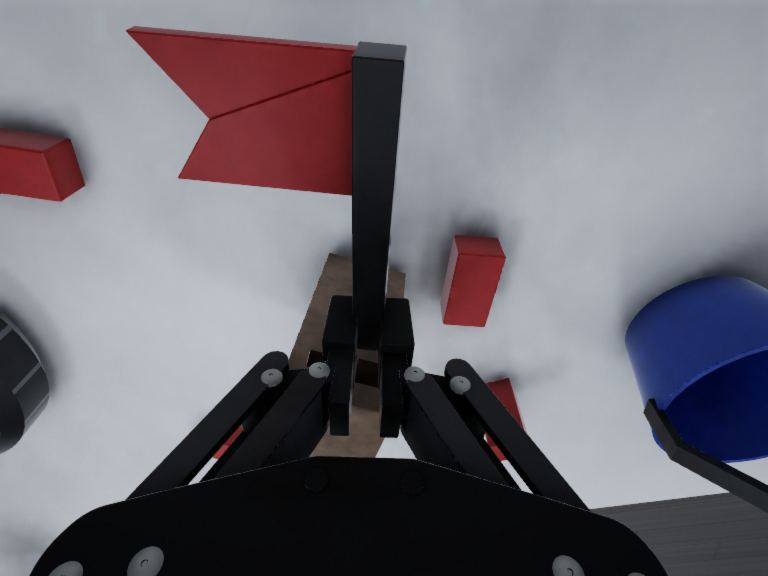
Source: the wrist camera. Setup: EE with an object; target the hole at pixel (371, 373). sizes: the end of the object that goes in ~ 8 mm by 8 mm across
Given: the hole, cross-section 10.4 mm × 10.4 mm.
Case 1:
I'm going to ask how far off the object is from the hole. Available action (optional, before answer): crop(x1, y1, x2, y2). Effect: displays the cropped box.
crop(250, 240, 470, 460)
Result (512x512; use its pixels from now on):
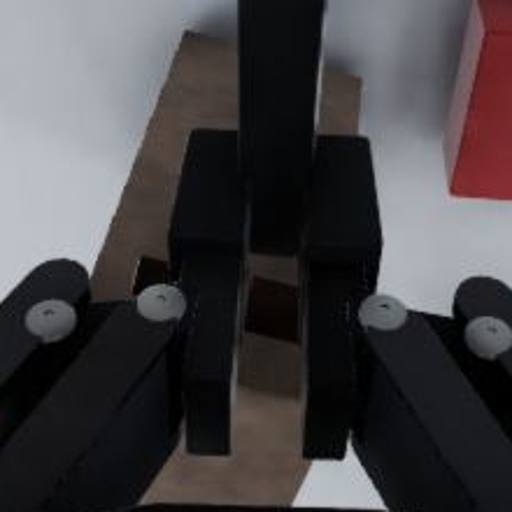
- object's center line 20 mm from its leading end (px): [279, 129]
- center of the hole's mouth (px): [283, 310]
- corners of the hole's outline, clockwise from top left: [253, 275], [321, 292], [315, 348], [242, 330]
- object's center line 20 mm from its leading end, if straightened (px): [316, 117]
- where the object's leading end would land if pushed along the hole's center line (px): [241, 334]
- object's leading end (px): [274, 238]
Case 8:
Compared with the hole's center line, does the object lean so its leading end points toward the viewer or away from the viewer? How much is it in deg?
11° away
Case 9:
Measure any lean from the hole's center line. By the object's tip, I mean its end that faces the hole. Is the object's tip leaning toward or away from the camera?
It's leaning away from the camera.
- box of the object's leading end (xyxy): [245, 215, 303, 262]
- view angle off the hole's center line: 42°
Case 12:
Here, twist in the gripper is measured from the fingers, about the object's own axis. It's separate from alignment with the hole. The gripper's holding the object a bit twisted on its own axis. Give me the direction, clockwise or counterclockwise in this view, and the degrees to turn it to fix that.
Counterclockwise, 5°
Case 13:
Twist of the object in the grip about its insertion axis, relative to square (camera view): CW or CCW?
CW
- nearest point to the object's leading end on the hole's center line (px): [318, 216]
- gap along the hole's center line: 19.4 mm
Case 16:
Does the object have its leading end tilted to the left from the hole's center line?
no
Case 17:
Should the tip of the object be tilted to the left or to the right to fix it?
The tip should be tilted to the left.
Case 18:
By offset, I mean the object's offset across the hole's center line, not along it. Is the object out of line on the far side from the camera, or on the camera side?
On the camera side, 6.6 mm.
